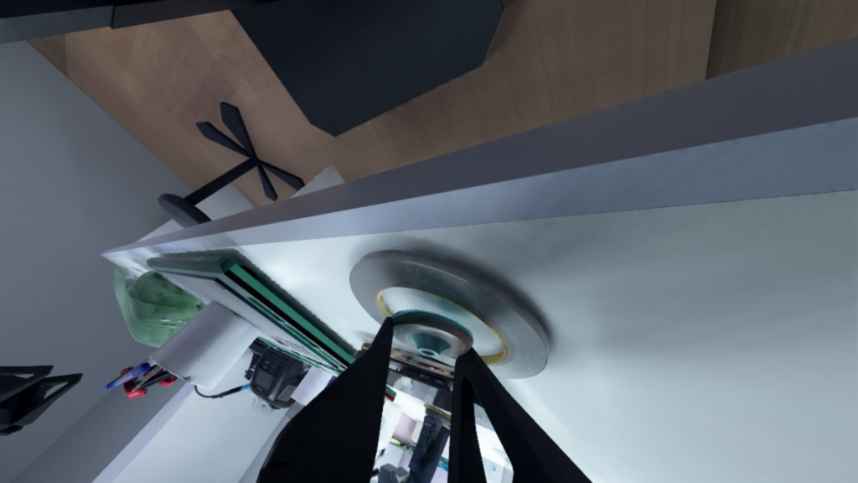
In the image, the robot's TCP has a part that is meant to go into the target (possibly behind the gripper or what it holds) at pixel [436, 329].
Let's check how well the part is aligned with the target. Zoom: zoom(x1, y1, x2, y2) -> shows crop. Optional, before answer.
zoom(280, 110, 600, 430)
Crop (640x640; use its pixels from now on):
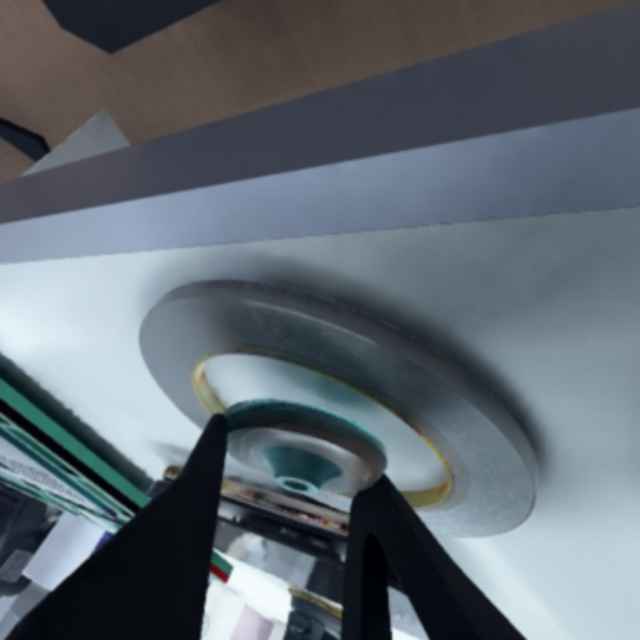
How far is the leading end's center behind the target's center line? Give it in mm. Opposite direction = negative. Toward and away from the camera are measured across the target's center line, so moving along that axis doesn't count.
-17.7
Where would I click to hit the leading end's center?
(304, 431)
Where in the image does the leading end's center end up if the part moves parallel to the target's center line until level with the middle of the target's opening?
(313, 411)
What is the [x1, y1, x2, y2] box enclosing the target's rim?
[194, 354, 447, 507]
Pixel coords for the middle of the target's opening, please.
(312, 438)
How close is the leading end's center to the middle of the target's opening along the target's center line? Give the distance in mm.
5.9 mm
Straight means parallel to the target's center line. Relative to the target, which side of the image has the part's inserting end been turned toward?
Left
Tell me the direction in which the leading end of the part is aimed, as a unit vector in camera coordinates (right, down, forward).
[0.23, -0.75, 0.62]
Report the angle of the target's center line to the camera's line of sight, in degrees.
69°
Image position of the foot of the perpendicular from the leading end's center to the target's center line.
(304, 457)
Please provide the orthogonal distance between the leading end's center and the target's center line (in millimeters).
17.9 mm
